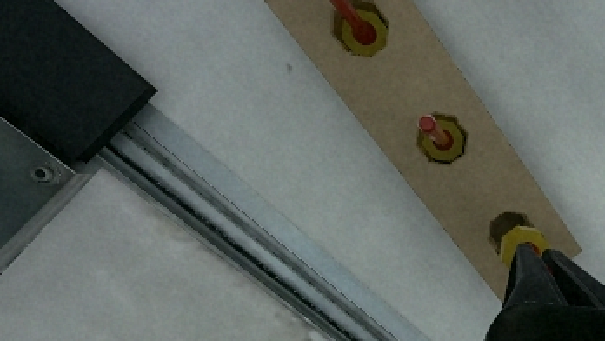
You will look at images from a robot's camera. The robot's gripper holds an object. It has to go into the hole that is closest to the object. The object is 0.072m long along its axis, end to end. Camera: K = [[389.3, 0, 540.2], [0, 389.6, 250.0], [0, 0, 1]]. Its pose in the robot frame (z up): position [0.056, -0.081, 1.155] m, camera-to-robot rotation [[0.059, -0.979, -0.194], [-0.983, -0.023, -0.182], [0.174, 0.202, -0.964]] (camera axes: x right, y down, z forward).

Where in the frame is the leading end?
(517, 242)
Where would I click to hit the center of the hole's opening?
(511, 234)
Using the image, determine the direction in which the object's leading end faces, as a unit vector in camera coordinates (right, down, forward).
[-0.20, -0.20, 0.96]
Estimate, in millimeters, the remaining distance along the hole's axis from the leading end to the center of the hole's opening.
Can't tell exactly from nearly end-on: about 4 to 27 mm. A look from the side would help.
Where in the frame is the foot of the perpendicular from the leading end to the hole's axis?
(515, 239)
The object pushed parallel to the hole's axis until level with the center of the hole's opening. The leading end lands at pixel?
(514, 236)
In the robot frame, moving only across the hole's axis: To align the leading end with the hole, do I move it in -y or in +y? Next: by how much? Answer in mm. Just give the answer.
1.5 mm +y
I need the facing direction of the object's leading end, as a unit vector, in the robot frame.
[-0.01, 0.02, -1.00]
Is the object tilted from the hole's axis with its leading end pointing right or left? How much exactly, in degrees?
Hard to tell from this view: somewhere between 22 deg left and 53 deg right. I'd look again from closer, or from another side.
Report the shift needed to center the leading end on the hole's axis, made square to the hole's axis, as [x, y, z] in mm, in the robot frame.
[1.3, 1.5, 0.0]
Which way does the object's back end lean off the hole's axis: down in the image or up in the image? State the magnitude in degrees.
Unclear from this view: somewhere between 54 deg up and 20 deg down. A closer look or another angle would help.
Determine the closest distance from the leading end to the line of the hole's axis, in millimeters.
2.0
